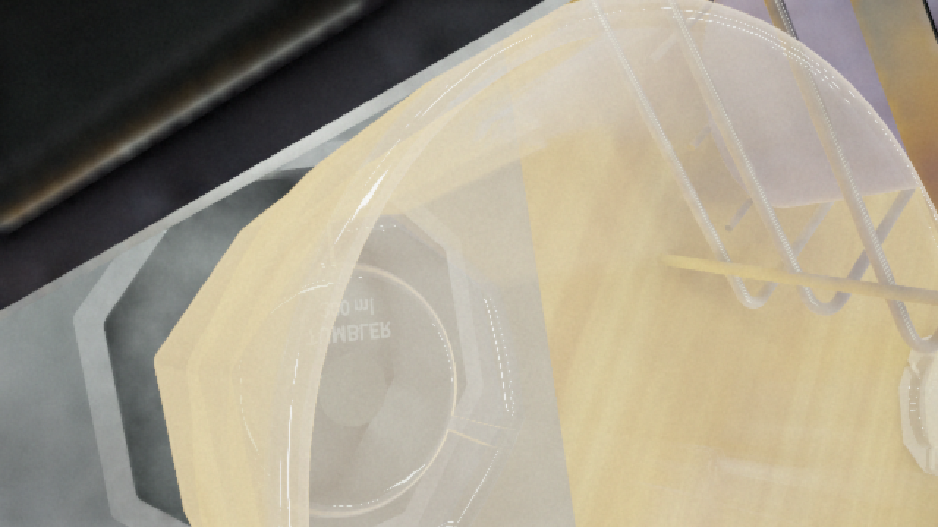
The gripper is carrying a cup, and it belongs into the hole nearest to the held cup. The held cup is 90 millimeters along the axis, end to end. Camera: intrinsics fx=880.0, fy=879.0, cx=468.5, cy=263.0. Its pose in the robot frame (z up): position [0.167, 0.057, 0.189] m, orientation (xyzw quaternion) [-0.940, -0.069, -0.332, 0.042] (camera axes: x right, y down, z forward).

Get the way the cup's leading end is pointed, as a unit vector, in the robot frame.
[0.16, 0.00, -0.99]
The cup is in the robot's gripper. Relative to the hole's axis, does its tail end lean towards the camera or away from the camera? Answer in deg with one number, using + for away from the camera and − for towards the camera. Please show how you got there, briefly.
If it were straight, the cup would be seen about 32° from end-on
It's seen about 23° from end-on
Its tail end leans 32 - 23 = 9° towards the camera, so its leading end points away from the camera
So: -9
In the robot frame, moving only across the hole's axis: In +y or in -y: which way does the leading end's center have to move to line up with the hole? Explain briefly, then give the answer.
Move down in the image ≈ -4.6 mm, along [-0.03, -1.00, 0.00]
Move away from the camera ≈ -3.6 mm, along [1.00, -0.03, 0.00]
y: -4.6 × -1.0 + -3.6 × -0.03 = 4.7 mm
So: +y
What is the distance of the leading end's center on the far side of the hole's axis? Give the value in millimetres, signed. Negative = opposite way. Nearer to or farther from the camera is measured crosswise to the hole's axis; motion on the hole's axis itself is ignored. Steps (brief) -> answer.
Leading end at (345, 388), hole at (310, 358)
Gap along the axis ≈ 7.4 mm
Pushed straight in, it lands at (324, 385)
Its miss has a component of 17.2 px away from the camera
Scale that way ≈ 4.76 px/mm
Offset = 17.2 / 4.76 = 3.6 mm
So: +3.6
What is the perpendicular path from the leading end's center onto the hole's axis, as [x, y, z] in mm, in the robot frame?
[-3.5, 4.7, 0.0]
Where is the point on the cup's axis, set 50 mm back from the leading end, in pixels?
(491, 412)
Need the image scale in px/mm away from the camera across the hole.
4.8
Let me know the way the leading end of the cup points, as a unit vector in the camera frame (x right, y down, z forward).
[-0.50, 0.06, 0.86]
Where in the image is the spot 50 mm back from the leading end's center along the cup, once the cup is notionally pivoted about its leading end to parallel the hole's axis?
(538, 417)
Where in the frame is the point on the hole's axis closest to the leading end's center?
(331, 360)
